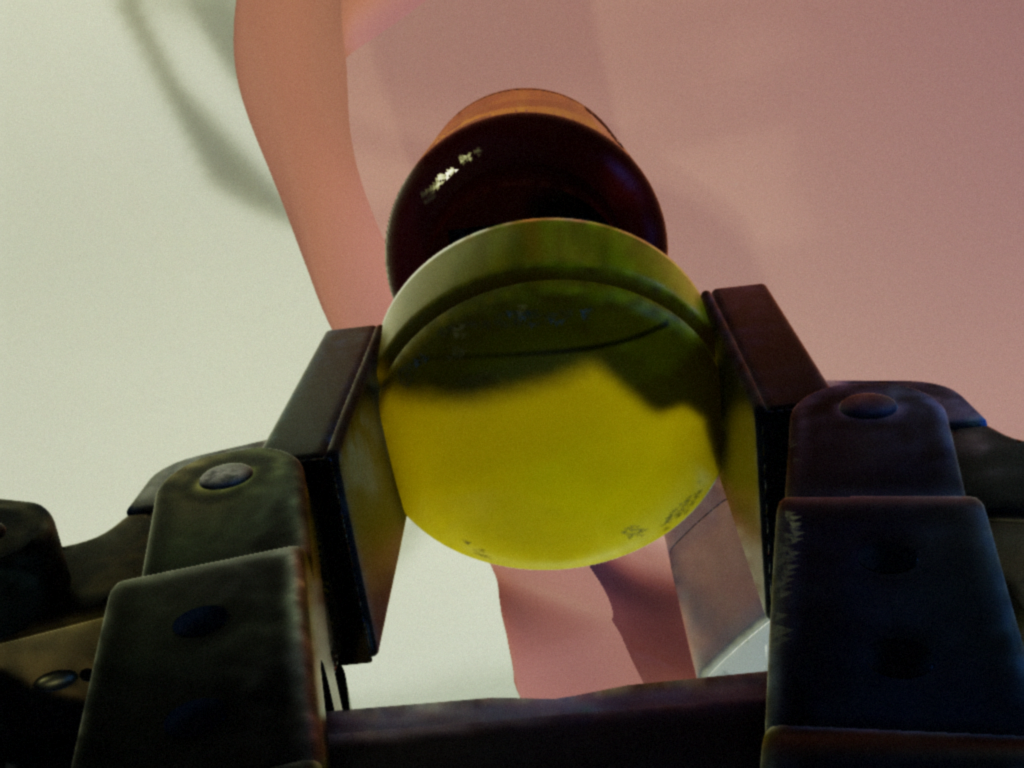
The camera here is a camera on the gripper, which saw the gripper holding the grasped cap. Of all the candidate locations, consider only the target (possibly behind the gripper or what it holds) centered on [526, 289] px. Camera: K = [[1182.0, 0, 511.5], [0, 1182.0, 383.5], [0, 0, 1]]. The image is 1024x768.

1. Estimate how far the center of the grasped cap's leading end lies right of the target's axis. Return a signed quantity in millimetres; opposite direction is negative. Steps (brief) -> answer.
Leading end at x=545, y=367, target at x=526, y=289
Gap along the axis ≈ 41.2 mm
Pushed straight on, it lands at x=541, y=291
Its miss has a component of 14.7 px right
Scale that way ≈ 6.6 px/mm
Offset = 14.7 / 6.6 = 2.2 mm
Answer: 2.2

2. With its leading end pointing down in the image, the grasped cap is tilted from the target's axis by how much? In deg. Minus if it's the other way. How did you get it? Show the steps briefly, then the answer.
Leading end at x=545, y=367
10 mm back along its center line: x=551, y=420
If it were straight, that would be at x=547, y=393
The difference has a component of 28.3 px down in the image
At about 8.57 px/mm, that's 28.3 / 8.57 = 3.3 mm
Its back end leans asin(3.3 / 10) = 19° that way, so its leading end points up in the image
Answer: -19

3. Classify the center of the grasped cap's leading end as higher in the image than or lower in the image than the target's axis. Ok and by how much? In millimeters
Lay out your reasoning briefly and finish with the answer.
Leading end at x=545, y=367, target at x=526, y=289
Gap along the axis ≈ 41.2 mm
Pushed straight on, it lands at x=541, y=291
Its miss has a component of 1.7 px down in the image
Scale that way ≈ 6.46 px/mm
Offset = 1.7 / 6.46 = 0.3 mm
Answer: Lower, 0.3 mm
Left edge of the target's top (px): x=420, y=289
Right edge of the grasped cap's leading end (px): x=714, y=363
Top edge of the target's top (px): x=526, y=183
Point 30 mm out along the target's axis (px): x=526, y=341
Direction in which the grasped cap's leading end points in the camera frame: [-0.04, -0.59, 0.80]
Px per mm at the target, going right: 6.6
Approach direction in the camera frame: [0.01, -0.29, 0.96]
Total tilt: 19 degrees
